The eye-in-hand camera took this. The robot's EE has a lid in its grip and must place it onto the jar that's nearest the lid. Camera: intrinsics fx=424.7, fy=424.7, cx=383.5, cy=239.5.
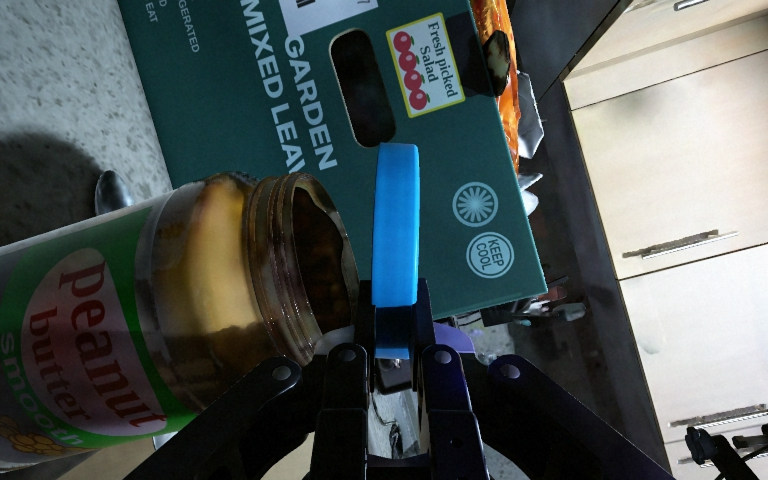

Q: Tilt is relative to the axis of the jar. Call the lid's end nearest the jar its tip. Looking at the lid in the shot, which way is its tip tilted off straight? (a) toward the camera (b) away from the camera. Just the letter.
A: a

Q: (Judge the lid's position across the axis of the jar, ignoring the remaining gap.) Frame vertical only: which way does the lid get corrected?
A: Toward the bottom

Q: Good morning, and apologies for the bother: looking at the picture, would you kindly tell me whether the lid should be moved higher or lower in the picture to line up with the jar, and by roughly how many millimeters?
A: Lower, by 2 mm

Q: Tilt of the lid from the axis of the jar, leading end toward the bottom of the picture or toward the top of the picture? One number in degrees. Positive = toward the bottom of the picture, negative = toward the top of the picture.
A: -17

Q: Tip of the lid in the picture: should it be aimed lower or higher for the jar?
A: lower

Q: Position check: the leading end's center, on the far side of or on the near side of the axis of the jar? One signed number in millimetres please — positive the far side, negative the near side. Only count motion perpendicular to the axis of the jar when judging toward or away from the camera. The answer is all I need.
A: +11

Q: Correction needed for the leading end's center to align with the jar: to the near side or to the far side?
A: Near side

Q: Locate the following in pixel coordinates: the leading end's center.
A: (377, 249)

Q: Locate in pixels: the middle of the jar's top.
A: (333, 265)

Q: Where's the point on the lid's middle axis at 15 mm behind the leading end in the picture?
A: (411, 250)

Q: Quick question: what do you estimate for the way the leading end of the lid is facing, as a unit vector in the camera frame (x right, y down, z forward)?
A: [-1.00, -0.03, 0.03]

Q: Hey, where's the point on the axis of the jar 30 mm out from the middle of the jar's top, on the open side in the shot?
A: (399, 247)

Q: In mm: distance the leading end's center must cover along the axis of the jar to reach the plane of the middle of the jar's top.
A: 19 mm

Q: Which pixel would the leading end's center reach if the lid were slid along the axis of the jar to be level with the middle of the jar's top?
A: (338, 260)

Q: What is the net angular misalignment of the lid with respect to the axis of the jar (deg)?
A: 19°
